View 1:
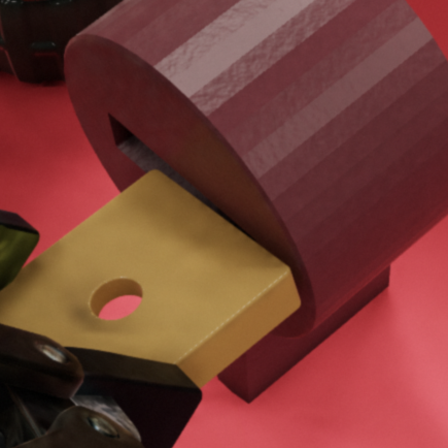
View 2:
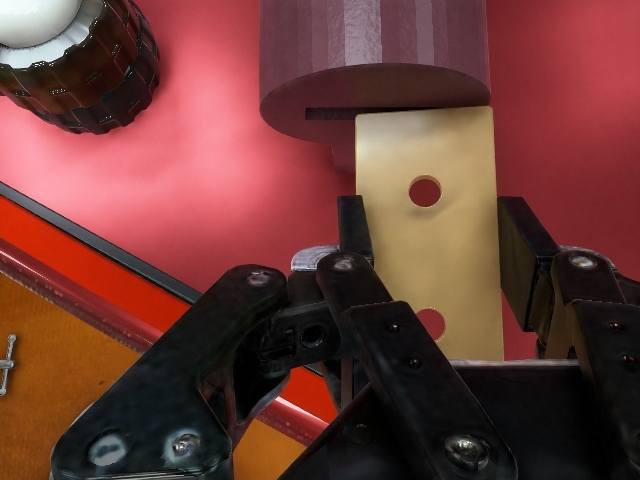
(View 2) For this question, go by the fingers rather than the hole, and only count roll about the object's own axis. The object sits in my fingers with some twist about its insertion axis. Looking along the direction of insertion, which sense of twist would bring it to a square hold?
Clockwise
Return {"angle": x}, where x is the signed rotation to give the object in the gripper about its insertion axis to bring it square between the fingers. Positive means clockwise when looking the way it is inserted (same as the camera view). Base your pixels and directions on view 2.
{"angle": 10}
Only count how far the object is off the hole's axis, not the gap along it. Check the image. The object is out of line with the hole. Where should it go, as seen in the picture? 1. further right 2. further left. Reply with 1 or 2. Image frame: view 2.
2
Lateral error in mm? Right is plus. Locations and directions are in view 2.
14.7 mm
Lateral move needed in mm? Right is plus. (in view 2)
-14.7 mm
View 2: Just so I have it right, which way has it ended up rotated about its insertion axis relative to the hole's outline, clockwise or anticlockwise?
Anticlockwise
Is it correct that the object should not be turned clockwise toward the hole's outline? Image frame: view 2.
No
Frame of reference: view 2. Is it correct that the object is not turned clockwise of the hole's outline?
Yes
